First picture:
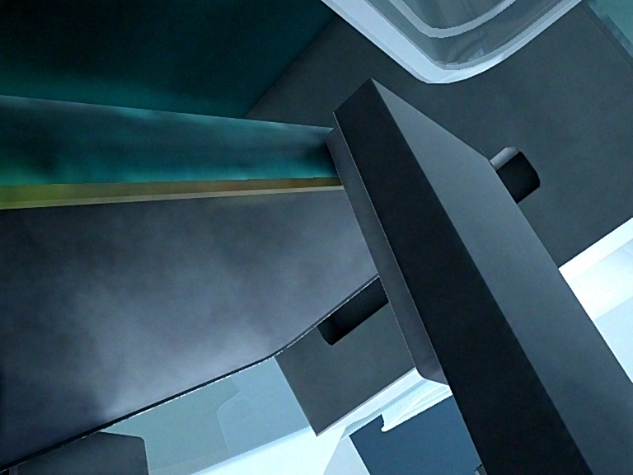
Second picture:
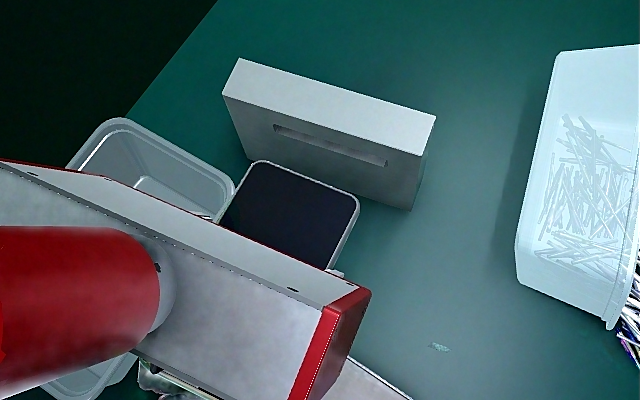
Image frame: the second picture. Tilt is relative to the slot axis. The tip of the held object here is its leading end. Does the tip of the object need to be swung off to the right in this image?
No.
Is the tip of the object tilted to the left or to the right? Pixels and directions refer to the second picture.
The tip is tilted to the right.
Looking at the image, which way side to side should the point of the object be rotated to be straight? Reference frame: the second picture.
Left
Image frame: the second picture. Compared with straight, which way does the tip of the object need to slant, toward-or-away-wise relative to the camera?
Toward the camera
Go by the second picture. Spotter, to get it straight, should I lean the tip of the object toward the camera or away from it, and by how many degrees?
Toward the camera, 5.9°
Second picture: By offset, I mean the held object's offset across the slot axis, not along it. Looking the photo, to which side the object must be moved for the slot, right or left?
Right
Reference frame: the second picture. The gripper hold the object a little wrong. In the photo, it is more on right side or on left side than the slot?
Left side
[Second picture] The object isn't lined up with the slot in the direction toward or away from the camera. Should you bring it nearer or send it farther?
Farther
